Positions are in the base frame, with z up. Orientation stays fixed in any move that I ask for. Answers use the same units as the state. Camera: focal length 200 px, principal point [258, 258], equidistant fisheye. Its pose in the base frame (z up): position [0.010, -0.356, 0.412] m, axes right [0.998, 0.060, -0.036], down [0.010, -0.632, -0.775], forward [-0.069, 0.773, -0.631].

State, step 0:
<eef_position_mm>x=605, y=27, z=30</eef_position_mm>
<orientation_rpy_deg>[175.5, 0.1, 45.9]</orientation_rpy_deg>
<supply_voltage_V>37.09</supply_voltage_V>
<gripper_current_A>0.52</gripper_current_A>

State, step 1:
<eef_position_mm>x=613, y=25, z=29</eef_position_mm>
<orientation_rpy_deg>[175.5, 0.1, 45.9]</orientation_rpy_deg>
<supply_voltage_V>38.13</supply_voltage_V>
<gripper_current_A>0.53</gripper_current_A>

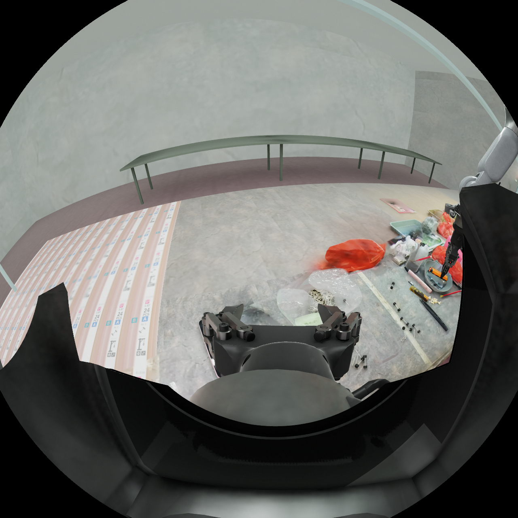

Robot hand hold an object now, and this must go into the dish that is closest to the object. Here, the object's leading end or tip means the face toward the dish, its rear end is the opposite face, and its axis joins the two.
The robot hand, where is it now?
x=613, y=25, z=29
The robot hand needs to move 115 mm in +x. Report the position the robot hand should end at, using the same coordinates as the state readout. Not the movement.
x=728, y=25, z=29
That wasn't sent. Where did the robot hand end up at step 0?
x=605, y=27, z=30
